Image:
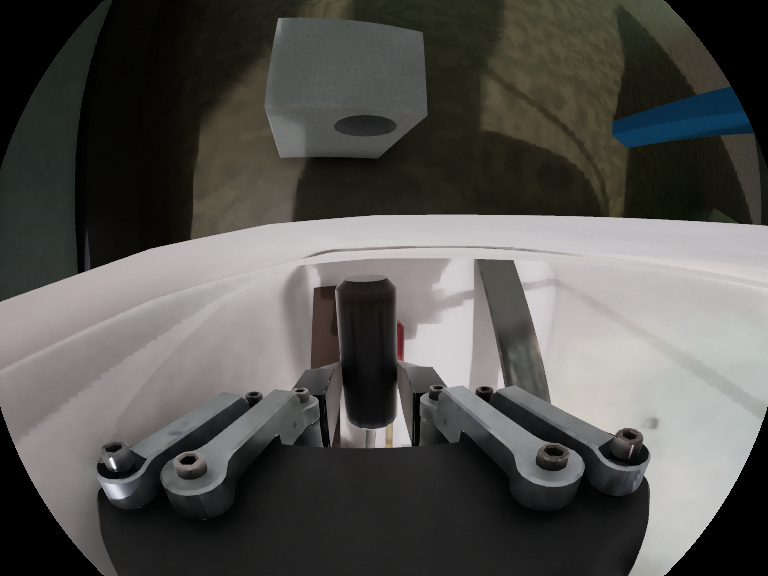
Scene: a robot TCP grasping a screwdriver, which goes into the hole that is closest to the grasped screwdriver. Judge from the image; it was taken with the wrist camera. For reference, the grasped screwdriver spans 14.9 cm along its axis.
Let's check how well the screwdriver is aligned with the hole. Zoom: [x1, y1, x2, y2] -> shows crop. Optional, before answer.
[110, 70, 540, 500]
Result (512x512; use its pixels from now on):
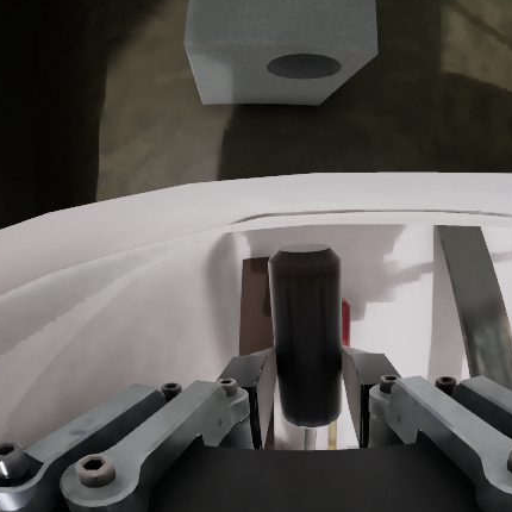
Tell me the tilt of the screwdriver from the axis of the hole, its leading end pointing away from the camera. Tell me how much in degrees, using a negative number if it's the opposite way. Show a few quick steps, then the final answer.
If it were straight, the screwdriver would be seen about 100° from end-on
It's seen about 99° from end-on
Its back end leans 100 - 99 = 1° nearer to the camera, so its leading end points further from the camera
So: +1
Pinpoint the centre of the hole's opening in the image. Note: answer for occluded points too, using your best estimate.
(304, 67)
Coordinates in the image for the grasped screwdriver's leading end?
(304, 247)
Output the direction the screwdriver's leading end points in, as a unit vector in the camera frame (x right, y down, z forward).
[-0.01, -0.98, -0.20]
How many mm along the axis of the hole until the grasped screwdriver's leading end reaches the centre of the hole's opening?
68.9 mm
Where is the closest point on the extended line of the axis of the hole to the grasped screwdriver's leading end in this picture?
(304, 246)
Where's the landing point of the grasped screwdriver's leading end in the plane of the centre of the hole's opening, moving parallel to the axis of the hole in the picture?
(304, 66)
